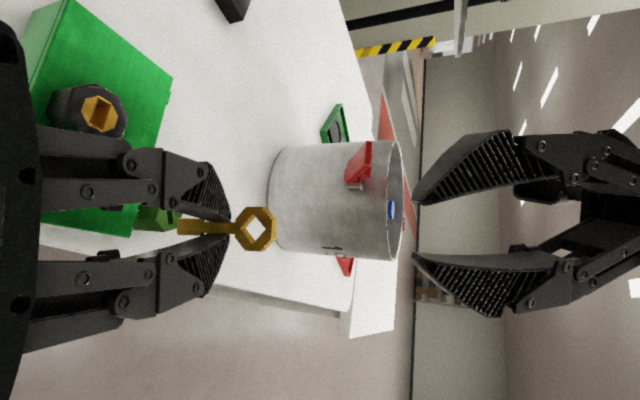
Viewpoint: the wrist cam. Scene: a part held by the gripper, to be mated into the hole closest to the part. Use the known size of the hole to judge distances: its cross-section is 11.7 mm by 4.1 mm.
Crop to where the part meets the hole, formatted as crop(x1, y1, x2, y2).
crop(120, 170, 220, 270)
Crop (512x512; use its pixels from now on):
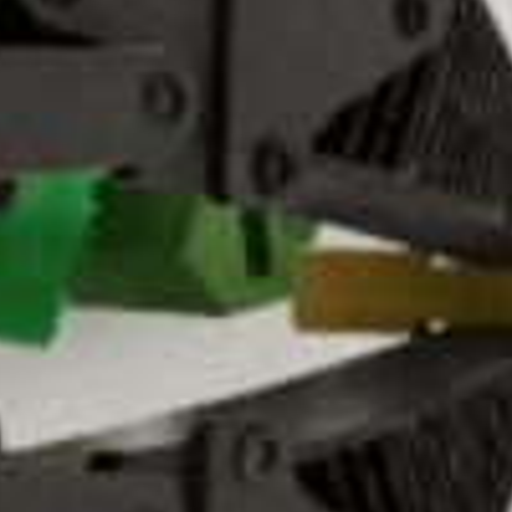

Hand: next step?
Turn the part 13° counterclockwise, as seen from its rear end. Shift the part 6.7 mm toward the top of the picture and 2.8 mm to the far side. Then guide it straight in.

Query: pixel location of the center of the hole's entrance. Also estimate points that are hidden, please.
[256, 236]

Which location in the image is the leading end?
[294, 289]

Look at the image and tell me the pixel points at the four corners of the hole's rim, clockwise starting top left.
[237, 196], [263, 191], [273, 274], [249, 281]

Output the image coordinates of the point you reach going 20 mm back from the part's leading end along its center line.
[412, 292]

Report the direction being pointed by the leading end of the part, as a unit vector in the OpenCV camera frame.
[-0.92, 0.01, 0.38]

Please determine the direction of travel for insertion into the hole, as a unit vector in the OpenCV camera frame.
[-0.93, -0.02, 0.38]

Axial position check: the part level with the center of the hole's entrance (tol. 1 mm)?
No

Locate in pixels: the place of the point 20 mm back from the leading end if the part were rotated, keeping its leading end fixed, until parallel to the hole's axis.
[413, 296]

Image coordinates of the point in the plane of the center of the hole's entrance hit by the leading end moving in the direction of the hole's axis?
[233, 285]
